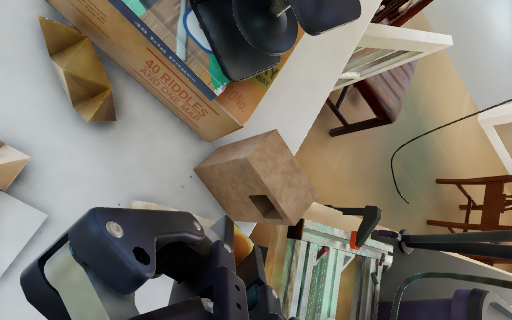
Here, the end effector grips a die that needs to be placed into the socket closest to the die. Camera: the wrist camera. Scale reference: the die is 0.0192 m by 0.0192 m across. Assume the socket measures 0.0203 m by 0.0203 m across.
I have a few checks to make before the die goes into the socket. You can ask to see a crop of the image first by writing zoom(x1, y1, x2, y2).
zoom(210, 170, 320, 280)
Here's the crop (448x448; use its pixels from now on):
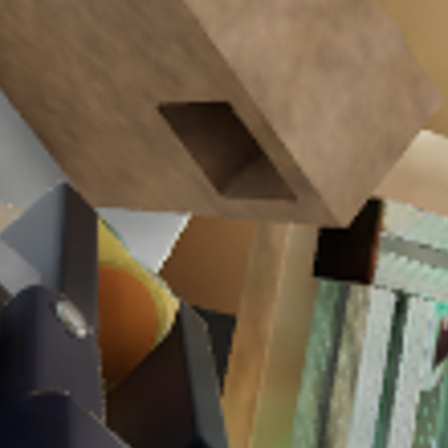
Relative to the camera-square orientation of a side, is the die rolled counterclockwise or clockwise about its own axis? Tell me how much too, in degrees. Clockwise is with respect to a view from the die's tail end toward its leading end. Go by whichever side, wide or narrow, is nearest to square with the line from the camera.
clockwise, 20.7°
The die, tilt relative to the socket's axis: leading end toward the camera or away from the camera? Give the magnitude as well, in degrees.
toward, 22.8°
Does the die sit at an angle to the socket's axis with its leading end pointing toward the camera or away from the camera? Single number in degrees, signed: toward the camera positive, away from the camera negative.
22.8
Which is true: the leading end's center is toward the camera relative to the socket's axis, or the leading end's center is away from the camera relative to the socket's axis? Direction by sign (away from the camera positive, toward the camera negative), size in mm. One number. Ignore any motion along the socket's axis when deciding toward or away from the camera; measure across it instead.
-5.3
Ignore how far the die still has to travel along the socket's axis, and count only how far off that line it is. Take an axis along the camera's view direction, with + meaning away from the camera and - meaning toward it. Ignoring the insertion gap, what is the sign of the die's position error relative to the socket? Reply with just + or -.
-
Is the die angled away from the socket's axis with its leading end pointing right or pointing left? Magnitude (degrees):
right, 4.3°
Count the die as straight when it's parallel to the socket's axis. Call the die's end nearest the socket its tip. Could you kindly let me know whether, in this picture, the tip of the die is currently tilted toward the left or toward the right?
The tip is tilted toward the right.
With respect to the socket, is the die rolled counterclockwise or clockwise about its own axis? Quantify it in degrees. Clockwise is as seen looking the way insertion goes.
counterclockwise, 5.3°
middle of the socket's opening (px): [224, 151]
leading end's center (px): [135, 254]
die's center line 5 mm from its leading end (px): [109, 279]
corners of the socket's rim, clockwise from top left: [153, 103], [228, 100], [300, 202], [221, 197]
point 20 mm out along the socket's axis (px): [144, 242]
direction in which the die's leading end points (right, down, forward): [0.72, -0.68, 0.14]
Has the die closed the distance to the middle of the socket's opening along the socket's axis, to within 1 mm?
no
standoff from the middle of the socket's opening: 24.2 mm
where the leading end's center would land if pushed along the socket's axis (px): [235, 140]
